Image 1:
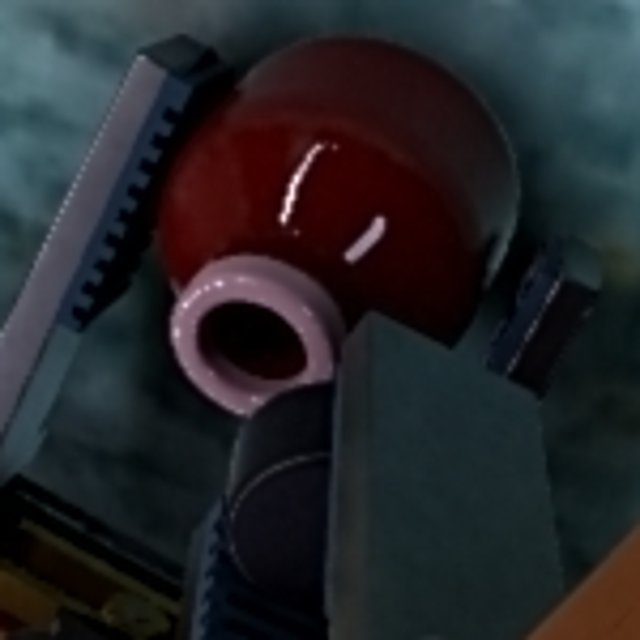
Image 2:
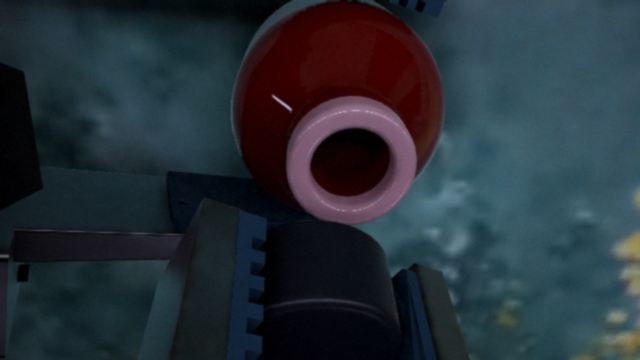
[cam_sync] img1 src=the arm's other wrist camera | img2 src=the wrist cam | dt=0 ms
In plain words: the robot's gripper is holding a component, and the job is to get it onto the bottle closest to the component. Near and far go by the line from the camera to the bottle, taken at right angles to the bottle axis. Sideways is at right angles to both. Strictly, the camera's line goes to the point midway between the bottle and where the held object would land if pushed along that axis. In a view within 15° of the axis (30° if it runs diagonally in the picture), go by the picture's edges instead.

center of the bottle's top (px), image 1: [250, 352]
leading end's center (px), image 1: [340, 464]
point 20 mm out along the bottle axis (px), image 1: [187, 447]
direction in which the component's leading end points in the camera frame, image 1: [0.08, -0.45, 0.89]
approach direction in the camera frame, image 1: [0.33, -0.42, 0.84]
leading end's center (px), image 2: [309, 273]
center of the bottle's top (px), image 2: [351, 170]
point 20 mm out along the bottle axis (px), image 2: [370, 240]
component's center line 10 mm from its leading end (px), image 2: [312, 328]
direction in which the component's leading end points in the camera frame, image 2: [-0.07, -0.67, 0.74]
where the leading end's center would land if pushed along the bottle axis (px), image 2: [307, 246]
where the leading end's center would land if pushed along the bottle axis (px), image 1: [359, 428]
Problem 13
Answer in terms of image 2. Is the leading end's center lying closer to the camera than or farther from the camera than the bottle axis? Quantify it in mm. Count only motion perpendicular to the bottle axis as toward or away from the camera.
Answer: 14 mm farther
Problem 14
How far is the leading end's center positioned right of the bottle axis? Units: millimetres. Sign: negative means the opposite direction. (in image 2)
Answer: -9
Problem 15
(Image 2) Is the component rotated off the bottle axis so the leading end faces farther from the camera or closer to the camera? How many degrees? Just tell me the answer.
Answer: 14° closer
